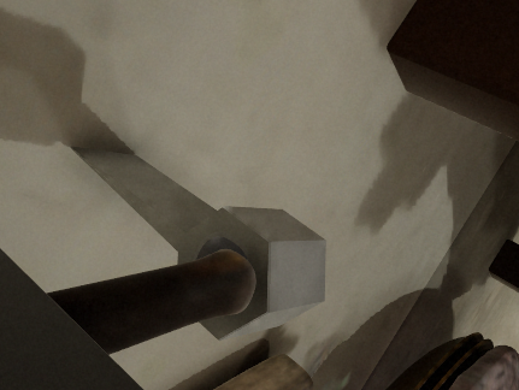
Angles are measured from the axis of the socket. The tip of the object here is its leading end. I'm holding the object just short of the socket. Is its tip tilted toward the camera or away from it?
Away from the camera.
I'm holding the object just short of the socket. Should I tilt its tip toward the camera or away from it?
Toward the camera.
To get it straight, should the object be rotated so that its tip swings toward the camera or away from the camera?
Toward the camera
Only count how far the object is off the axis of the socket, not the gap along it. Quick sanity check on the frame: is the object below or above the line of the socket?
Below
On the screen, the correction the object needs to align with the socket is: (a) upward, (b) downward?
(a) upward
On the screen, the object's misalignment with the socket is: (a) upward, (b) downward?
(b) downward
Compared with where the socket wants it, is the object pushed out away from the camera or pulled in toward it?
Pulled in
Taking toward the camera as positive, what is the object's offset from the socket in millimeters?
6.9 mm
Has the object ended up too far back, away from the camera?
No
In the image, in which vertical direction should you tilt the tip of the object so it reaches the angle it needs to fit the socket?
Down
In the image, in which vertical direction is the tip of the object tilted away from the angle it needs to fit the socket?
Up
